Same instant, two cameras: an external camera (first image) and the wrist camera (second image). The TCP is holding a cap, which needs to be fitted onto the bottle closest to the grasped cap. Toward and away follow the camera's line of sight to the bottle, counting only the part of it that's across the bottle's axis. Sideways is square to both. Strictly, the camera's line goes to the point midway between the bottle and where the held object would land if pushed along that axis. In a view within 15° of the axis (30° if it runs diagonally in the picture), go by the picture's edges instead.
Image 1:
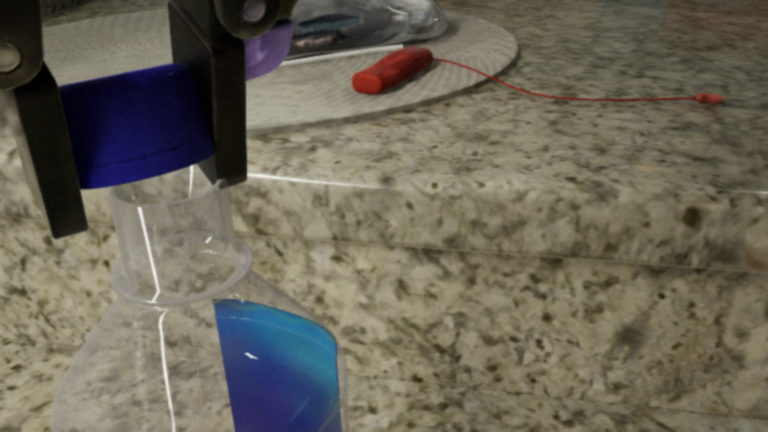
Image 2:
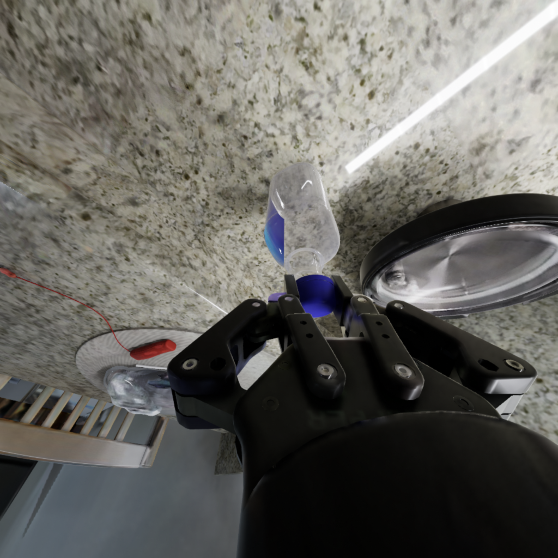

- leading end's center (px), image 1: (145, 168)
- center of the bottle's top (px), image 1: (167, 182)
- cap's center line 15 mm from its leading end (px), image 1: (124, 98)
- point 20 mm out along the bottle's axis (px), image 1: (150, 93)
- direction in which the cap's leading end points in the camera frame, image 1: [0.19, 0.94, 0.28]
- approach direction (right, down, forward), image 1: [0.03, 0.90, 0.44]
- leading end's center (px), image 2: (312, 285)
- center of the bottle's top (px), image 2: (306, 281)
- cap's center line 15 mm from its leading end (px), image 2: (314, 304)
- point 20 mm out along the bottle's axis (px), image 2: (308, 302)
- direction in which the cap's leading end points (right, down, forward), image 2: [0.00, -0.84, 0.55]
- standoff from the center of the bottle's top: 4.7 mm
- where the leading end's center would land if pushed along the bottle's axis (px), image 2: (312, 281)
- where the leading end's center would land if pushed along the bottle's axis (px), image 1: (149, 188)
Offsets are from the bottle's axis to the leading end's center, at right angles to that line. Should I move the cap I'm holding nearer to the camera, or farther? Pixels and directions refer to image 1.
I should move it farther.
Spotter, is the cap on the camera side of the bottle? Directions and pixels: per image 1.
Yes
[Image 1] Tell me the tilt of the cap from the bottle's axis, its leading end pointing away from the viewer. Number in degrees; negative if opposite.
-13
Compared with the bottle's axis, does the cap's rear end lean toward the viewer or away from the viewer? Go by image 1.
away
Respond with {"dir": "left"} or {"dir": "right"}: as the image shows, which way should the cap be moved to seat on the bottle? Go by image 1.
{"dir": "right"}
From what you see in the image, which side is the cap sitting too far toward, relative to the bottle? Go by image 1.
The left
